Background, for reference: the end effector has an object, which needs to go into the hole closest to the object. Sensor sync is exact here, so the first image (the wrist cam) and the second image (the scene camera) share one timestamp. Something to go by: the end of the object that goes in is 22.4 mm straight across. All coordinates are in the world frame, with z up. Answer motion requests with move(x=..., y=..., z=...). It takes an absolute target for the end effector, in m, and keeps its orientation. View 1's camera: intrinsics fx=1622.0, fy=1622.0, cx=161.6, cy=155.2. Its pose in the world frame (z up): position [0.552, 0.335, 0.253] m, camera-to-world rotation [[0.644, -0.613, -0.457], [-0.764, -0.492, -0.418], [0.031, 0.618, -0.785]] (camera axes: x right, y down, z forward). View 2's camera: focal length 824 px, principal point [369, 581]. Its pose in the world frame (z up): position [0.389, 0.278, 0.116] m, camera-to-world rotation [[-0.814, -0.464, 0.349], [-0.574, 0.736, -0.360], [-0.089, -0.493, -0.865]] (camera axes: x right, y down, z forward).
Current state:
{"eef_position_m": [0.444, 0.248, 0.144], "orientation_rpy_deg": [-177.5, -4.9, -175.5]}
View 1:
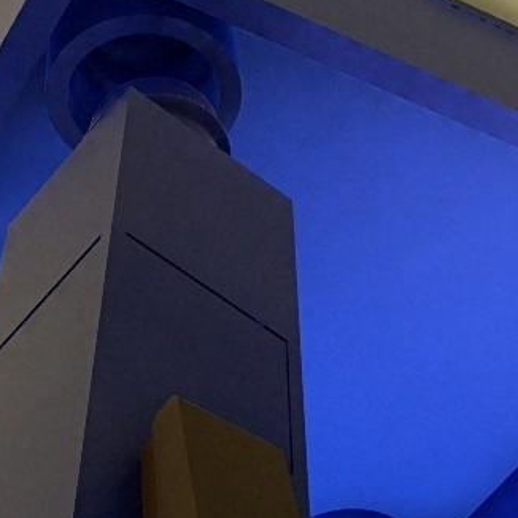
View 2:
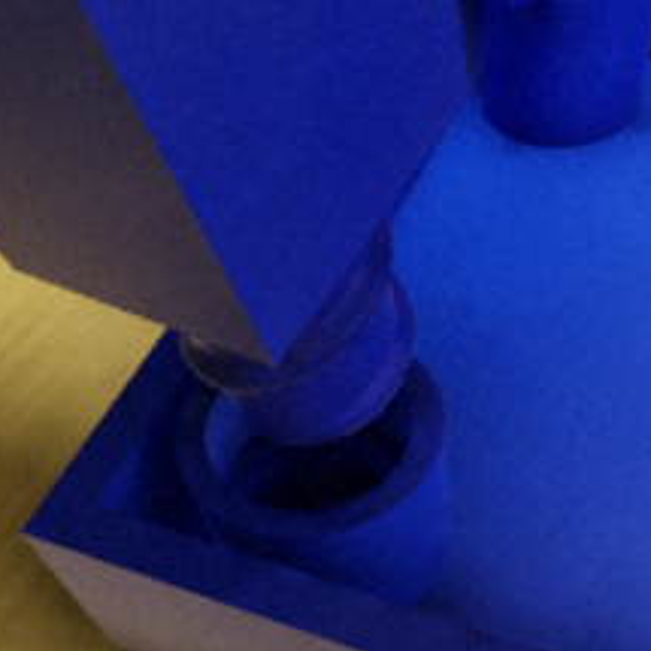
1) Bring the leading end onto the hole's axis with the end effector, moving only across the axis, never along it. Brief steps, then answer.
Now at [0.444, 0.248, 0.144]
Move by [0.001, 0.003, 0.000]
x: 0.444 + 0.001 = 0.445
y: 0.248 + 0.003 = 0.251
z: 0.144 + 0.000 = 0.144
Answer: move(x=0.445, y=0.251, z=0.144)
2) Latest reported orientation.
[-177.5, -4.9, -175.5]
